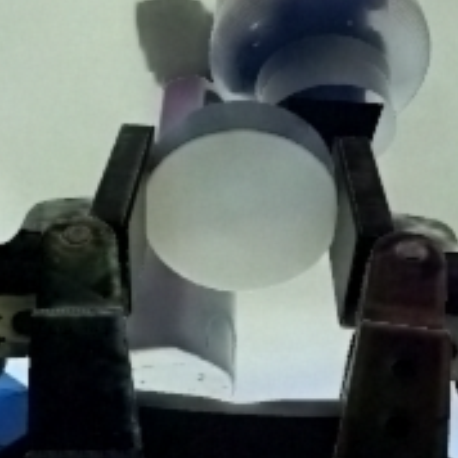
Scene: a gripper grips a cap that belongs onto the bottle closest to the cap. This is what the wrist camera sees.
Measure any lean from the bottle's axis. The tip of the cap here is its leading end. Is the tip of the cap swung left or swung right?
It's swung left.
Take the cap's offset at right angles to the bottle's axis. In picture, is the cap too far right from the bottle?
No
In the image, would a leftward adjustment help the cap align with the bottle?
No
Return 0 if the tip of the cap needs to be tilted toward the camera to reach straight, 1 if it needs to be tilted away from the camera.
0
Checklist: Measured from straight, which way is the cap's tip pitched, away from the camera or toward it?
The tip is pitched 21° away from the camera.
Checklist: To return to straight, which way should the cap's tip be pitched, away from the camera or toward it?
The tip should be pitched 21° toward the camera.
